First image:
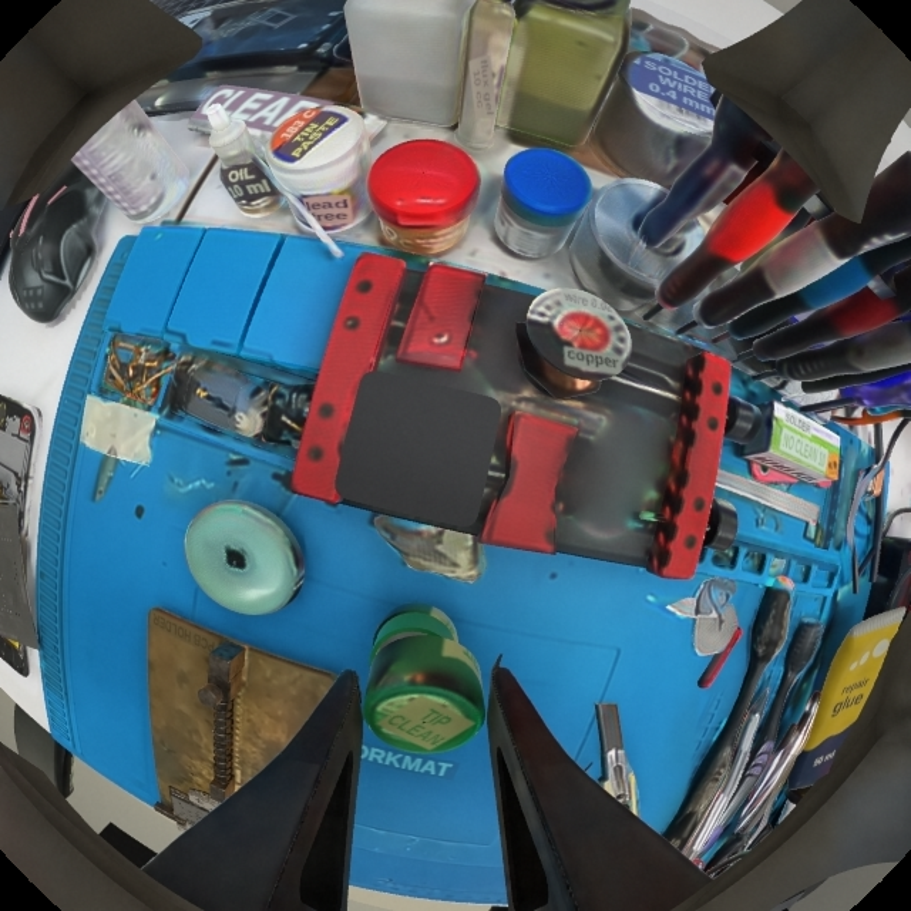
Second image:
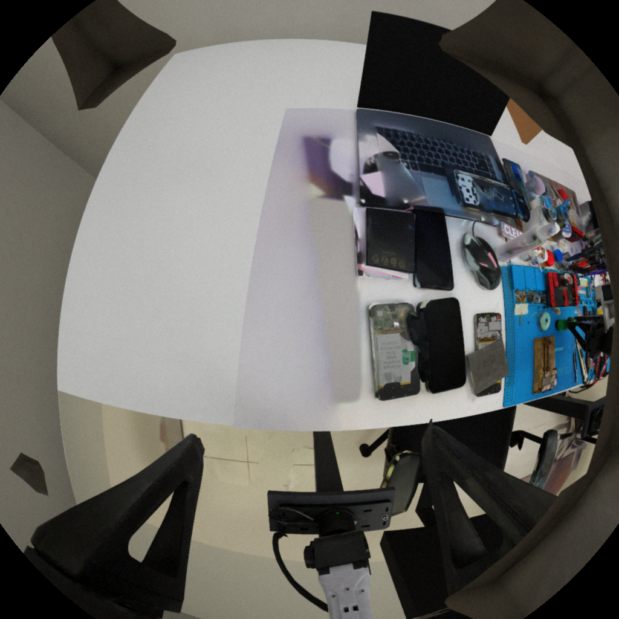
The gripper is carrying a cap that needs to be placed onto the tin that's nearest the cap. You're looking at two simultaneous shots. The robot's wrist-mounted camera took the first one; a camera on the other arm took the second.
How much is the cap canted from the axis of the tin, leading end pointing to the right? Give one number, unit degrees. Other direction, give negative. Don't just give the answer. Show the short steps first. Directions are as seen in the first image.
Leading end at (425, 677)
10 mm back along its center line: (424, 702)
If it were straight, that would be at (424, 694)
The difference has a component of 1.1 px to the right
At about 4.02 px/mm, that's 1.1 / 4.02 = 0.3 mm
Its back end leans asin(0.3 / 10) = 2° that way, so its leading end points to the left
So: -2

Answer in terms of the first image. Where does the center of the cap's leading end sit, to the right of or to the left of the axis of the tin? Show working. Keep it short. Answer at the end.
Leading end at (425, 677), tin at (413, 667)
Gap along the axis ≈ 10.1 mm
Pushed straight on, it lands at (426, 661)
Its miss has a component of 12.0 px to the right
Scale that way ≈ 3.42 px/mm
Offset = 12.0 / 3.42 = 3.5 mm
So: Right

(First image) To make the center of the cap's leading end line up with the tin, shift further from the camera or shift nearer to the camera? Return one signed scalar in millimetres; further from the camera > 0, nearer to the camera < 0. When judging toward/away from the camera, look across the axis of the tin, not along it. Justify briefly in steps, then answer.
The first image: leading end at (425, 677), tin at (413, 667)
The second image: leading end at (568, 323), tin at (565, 324)
Let g be the gap along the axis, d the offset away from the first image's camera, and s the offset to the right in the first image
s ≈ 3.5 mm
In the first image it looks 2.3 mm out along the axis: 0.44 g + 0.9 d - 0.03 s = 2.3
In the second image it looks 10.1 mm out along the axis: 0.83 g + 0.09 d + 0.55 s = 10.1
Solving: g = 10.1 mm, d = -2.3 mm
So: 2.3

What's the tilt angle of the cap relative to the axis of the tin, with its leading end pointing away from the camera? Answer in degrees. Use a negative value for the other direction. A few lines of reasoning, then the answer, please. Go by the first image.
If it were straight, the cap would be seen about 27° from end-on
It's seen about 43° from end-on
Its back end leans 43 - 27 = 16° further from the camera, so its leading end points nearer to the camera
So: -16

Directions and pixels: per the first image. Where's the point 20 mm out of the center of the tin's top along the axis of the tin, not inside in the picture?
(409, 700)

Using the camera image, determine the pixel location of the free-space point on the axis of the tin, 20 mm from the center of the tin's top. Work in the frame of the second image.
(571, 324)

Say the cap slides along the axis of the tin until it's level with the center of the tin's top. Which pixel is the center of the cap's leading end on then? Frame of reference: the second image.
(565, 323)
